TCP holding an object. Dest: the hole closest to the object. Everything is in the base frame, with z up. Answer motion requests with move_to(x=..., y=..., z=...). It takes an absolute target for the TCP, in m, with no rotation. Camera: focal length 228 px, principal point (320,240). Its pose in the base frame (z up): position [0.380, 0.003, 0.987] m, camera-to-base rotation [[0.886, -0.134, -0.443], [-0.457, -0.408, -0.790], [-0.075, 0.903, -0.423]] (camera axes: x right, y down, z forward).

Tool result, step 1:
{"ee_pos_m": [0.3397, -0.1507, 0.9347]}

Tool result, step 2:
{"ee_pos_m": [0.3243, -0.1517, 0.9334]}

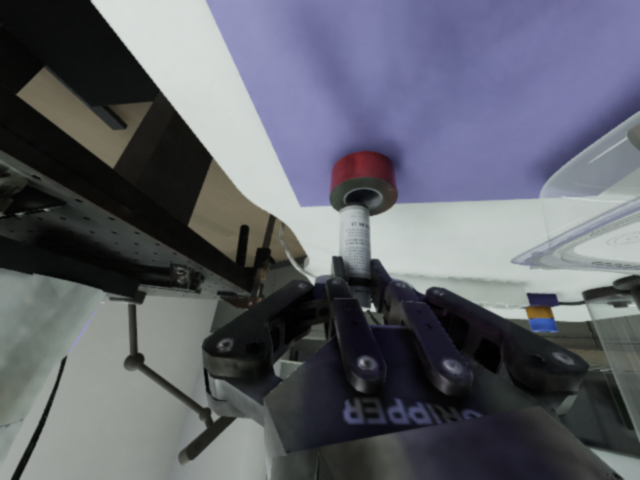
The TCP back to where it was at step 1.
move_to(x=0.3397, y=-0.1507, z=0.9347)
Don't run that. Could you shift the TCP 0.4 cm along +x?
move_to(x=0.3283, y=-0.1517, z=0.9334)
